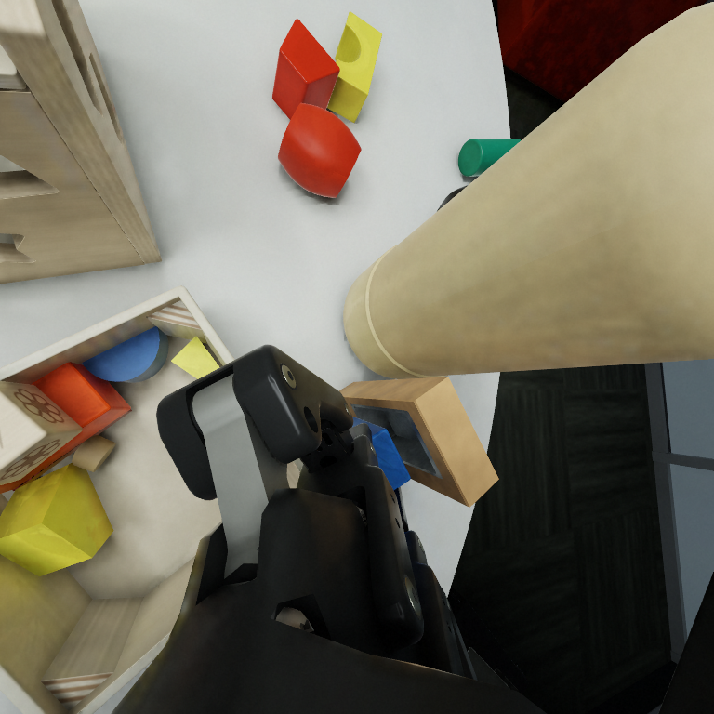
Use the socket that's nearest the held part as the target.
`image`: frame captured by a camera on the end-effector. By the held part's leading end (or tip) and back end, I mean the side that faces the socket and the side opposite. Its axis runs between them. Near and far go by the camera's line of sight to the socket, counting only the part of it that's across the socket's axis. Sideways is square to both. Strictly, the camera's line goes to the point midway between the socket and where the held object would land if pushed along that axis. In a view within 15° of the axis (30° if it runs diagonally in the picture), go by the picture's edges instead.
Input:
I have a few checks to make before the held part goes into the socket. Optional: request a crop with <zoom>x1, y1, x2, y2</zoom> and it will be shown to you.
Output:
<zoom>300, 370, 480, 550</zoom>
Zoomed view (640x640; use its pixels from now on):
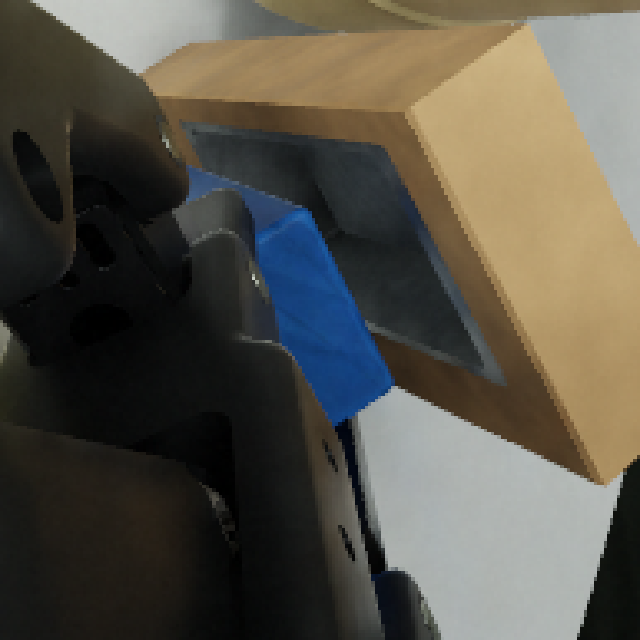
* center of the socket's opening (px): (314, 230)
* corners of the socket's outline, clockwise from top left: (189, 129), (375, 155), (488, 370), (272, 283)
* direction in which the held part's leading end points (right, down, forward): [0.85, -0.44, 0.29]
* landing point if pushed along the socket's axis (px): (298, 242)
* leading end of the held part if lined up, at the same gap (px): (292, 246)
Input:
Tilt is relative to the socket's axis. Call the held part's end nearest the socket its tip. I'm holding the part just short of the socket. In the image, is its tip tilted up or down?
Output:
Down
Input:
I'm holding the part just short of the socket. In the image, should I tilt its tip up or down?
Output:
Up
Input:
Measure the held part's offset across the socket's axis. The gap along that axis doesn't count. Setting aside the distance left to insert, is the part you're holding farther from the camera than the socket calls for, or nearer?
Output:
Farther
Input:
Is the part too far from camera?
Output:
Yes
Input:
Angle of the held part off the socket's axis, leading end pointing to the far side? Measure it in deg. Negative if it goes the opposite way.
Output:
-4
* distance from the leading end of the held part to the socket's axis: 9.6 mm
